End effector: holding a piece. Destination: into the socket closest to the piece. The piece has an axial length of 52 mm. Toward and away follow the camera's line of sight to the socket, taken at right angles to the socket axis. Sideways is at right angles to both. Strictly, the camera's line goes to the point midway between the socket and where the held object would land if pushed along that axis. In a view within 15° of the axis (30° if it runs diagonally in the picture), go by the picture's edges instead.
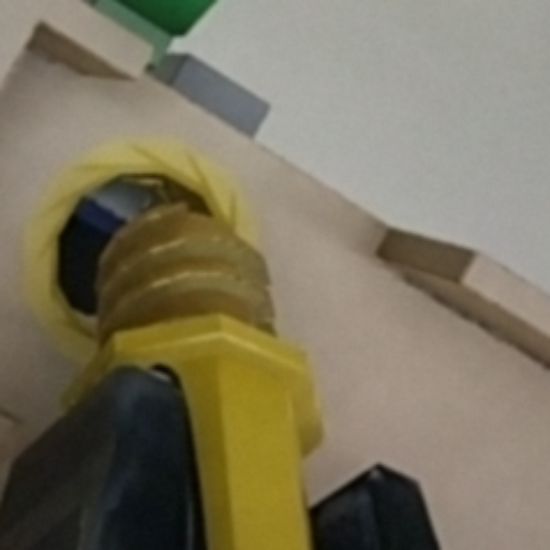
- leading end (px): (181, 261)
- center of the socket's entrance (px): (143, 260)
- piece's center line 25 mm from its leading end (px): (195, 436)
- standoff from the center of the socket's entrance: 9.9 mm
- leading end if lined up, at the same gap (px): (167, 272)

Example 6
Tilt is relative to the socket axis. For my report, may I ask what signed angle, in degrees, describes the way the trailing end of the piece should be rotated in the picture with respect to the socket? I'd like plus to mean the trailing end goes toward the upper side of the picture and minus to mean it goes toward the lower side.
+35°
